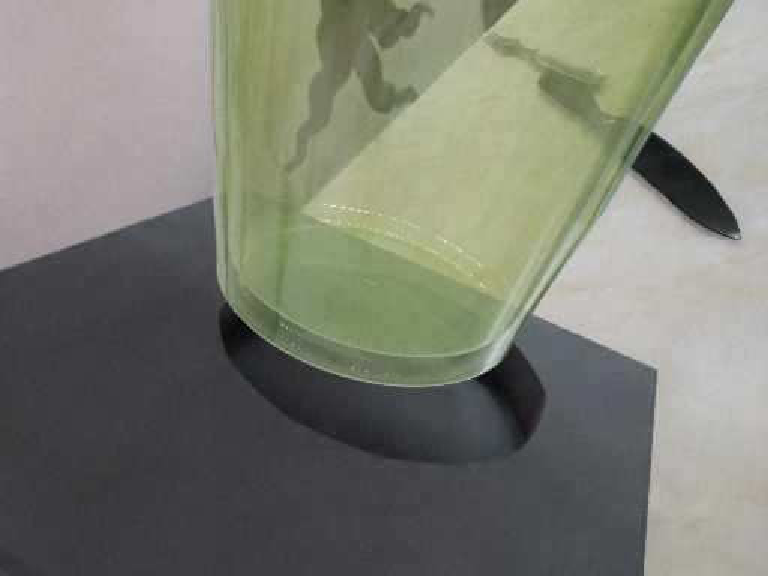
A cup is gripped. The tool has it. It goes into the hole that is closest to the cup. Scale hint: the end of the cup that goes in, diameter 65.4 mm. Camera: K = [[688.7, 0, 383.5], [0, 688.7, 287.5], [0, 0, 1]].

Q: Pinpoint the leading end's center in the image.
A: [368, 291]
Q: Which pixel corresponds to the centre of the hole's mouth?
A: [387, 346]
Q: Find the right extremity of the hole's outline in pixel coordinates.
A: [545, 397]
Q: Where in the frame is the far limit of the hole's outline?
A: [405, 279]
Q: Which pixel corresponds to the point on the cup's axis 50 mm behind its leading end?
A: [437, 51]
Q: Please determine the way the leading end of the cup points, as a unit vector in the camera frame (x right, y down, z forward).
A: [-0.25, 0.83, 0.50]
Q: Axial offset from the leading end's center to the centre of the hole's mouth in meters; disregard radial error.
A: 0.0068 m
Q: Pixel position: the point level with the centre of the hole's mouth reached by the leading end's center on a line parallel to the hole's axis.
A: [359, 319]
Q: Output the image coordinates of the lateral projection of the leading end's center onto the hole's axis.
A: [396, 318]
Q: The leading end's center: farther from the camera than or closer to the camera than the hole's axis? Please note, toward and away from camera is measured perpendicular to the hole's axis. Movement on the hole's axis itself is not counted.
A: farther
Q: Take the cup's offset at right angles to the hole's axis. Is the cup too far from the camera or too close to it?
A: Too far from the camera, by 7.2 mm.
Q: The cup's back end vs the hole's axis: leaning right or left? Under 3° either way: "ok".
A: ok
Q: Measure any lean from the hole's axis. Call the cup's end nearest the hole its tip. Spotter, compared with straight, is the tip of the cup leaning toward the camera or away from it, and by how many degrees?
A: Away from the camera, 4°
